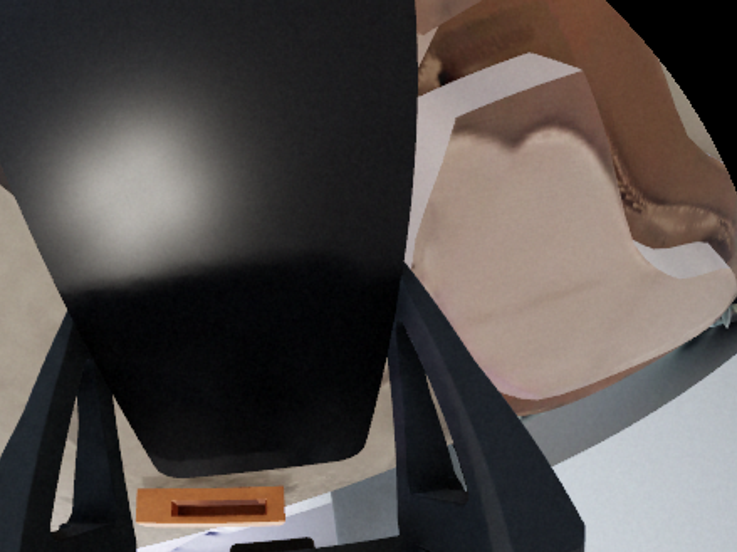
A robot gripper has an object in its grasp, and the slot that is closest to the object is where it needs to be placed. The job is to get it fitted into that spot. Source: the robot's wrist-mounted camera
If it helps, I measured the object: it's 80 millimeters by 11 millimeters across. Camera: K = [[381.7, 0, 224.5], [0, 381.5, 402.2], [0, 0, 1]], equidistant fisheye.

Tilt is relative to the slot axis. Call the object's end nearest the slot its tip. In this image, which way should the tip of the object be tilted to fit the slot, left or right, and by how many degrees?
Left, 5 degrees

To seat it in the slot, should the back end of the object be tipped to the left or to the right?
right

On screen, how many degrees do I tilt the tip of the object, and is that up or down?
15°, up

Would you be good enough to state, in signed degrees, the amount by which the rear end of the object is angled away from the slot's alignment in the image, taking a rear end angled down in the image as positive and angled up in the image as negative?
-15°

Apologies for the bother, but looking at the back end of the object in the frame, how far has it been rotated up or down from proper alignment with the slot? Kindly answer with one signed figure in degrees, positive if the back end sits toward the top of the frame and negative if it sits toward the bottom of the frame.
+15°

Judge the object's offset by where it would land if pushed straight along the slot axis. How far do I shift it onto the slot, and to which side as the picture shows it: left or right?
31.4 mm to the left

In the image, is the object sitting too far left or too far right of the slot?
Right

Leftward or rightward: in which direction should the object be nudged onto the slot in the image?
Leftward

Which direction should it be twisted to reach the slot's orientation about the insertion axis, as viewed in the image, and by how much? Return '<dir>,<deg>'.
clockwise,3

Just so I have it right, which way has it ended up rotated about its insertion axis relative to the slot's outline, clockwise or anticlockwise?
Anticlockwise

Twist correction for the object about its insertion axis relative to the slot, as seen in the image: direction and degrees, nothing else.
clockwise 3°

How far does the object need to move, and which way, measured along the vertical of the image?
6.1 mm toward the top

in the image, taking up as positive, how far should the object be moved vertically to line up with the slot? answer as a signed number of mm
+6.1 mm

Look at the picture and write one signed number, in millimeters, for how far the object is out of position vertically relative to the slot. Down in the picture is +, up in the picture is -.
+6.1 mm
